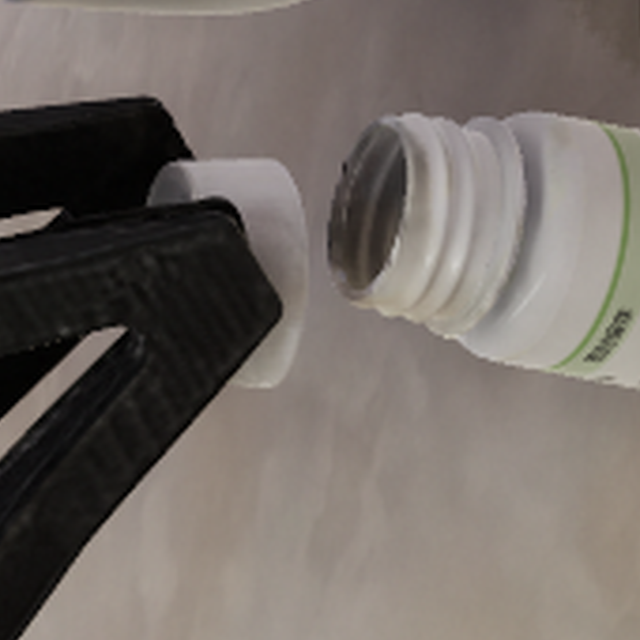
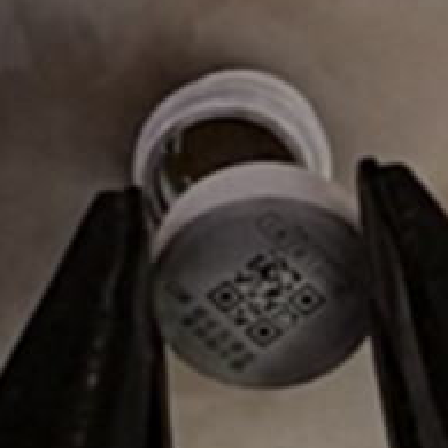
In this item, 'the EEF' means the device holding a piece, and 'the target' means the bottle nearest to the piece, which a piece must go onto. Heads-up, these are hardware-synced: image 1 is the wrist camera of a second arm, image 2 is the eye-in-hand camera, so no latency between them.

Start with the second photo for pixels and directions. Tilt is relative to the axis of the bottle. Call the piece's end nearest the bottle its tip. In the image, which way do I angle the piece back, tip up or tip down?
Tip down
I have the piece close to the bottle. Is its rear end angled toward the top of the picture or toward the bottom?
Bottom
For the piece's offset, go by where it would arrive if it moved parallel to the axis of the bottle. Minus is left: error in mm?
5.1 mm
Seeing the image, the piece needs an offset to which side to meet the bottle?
The left
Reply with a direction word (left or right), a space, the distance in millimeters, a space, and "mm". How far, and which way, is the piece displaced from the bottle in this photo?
right 5.1 mm
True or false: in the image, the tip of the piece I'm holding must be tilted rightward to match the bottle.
True
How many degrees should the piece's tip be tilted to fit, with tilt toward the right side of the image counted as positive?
2°
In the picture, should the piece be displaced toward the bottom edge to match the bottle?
No
